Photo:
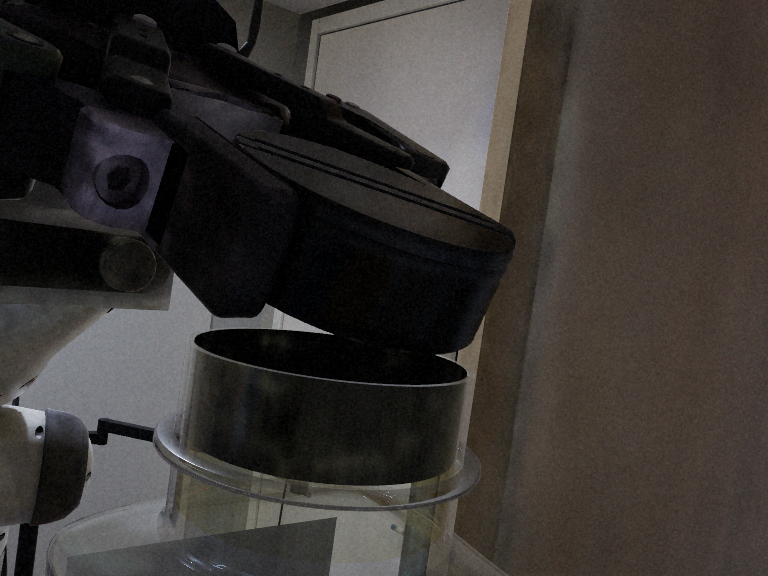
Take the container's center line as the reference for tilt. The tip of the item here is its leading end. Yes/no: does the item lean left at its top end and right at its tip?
no
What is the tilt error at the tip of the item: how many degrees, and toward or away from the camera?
15.5° away from the camera
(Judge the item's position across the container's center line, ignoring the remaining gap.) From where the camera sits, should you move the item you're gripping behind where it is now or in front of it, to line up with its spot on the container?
In front
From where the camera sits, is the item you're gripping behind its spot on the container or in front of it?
Behind
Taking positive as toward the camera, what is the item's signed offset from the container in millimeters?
-12.2 mm
